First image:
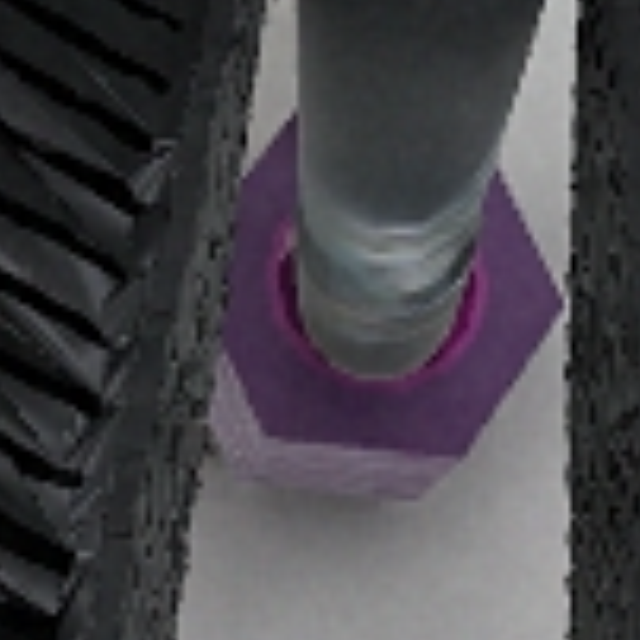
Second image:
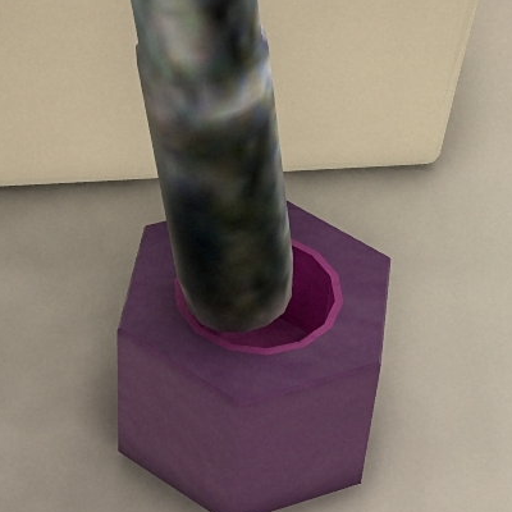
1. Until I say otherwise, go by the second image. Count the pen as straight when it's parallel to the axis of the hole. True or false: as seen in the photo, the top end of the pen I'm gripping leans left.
True
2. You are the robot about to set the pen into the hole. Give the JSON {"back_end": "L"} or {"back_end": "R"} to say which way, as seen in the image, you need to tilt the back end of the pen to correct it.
{"back_end": "R"}
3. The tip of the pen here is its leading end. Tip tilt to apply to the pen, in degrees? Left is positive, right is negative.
+9°
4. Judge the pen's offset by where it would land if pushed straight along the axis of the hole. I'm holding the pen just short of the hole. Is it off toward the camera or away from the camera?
It's off toward the camera.
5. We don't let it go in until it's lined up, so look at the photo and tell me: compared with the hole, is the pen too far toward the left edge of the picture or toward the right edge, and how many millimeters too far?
Toward the left edge, 2.4 mm
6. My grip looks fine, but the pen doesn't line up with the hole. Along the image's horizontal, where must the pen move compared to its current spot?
To the right of it.
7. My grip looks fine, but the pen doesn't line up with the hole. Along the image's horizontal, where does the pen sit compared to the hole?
To the left of it.
